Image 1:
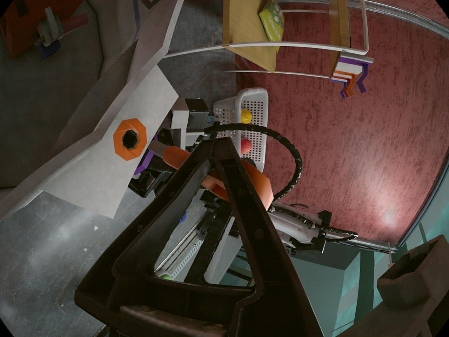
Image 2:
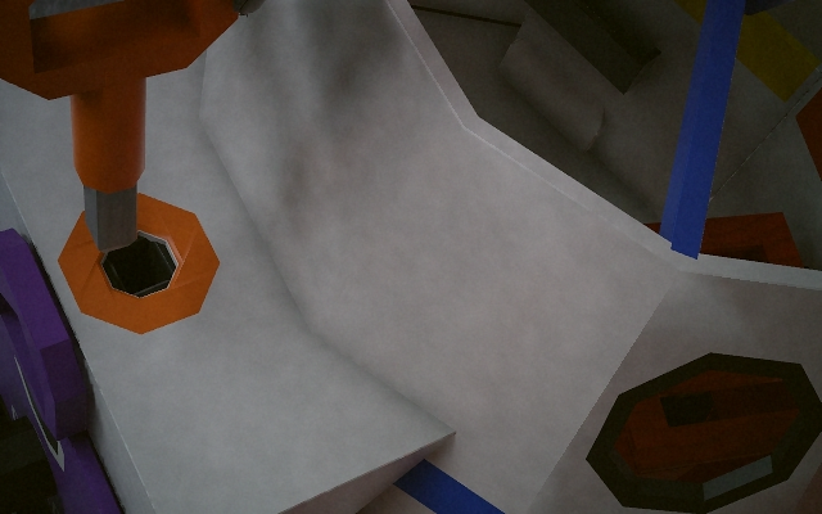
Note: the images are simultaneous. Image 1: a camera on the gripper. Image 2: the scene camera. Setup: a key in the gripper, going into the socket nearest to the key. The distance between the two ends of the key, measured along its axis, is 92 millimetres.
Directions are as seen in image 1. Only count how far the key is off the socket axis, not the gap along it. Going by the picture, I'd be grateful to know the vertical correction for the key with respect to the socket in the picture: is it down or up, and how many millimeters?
Up, 1.7 mm
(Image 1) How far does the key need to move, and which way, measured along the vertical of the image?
1.7 mm toward the top
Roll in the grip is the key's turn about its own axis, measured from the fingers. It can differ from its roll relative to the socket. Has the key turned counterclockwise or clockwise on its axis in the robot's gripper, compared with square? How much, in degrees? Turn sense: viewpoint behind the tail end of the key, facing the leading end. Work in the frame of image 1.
counterclockwise, 7 deg
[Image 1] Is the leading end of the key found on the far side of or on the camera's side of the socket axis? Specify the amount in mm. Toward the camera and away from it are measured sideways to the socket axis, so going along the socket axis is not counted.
far side, 7.7 mm
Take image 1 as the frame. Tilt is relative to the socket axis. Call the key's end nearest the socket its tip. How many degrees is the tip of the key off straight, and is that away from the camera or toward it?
5°, away from the camera
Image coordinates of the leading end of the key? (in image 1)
(152, 145)
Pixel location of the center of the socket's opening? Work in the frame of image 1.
(131, 139)
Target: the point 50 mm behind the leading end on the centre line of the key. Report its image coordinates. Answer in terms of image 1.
(200, 169)
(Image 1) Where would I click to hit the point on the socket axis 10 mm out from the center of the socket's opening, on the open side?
(138, 140)
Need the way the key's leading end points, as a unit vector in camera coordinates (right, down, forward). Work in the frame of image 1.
[-0.80, -0.34, 0.50]
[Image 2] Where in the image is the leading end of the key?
(111, 239)
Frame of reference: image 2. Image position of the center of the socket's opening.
(140, 261)
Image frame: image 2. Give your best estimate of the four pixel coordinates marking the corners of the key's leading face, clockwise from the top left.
(89, 231), (121, 222), (133, 247), (100, 256)
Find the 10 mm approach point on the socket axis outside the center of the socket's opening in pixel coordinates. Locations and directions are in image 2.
(142, 240)
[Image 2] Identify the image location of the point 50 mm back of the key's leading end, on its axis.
(107, 60)
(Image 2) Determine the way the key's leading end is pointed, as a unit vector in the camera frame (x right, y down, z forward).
[-0.18, 0.60, 0.78]
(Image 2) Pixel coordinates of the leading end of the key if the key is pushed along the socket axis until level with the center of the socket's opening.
(108, 279)
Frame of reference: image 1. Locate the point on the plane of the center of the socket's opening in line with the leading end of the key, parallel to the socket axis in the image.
(138, 142)
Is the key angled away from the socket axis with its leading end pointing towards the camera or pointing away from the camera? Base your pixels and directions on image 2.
towards
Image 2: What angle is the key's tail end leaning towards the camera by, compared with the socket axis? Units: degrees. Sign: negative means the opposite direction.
-9
